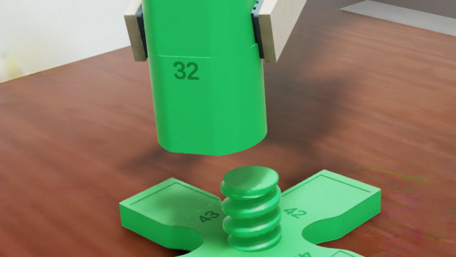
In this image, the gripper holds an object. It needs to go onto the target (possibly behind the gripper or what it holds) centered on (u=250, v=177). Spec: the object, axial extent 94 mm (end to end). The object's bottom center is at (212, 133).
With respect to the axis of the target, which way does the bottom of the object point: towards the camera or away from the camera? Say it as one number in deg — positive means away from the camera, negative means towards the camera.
-1
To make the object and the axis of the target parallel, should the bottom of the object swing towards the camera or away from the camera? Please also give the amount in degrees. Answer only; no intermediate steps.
Away, 1°
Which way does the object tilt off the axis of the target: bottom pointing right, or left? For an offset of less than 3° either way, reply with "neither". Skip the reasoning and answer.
neither
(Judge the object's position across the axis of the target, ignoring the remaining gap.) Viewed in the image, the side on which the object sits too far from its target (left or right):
Left
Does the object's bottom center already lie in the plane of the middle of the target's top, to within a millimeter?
No
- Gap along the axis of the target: 19.2 mm
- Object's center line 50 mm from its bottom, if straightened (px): (204, 6)
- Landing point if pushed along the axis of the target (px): (215, 178)
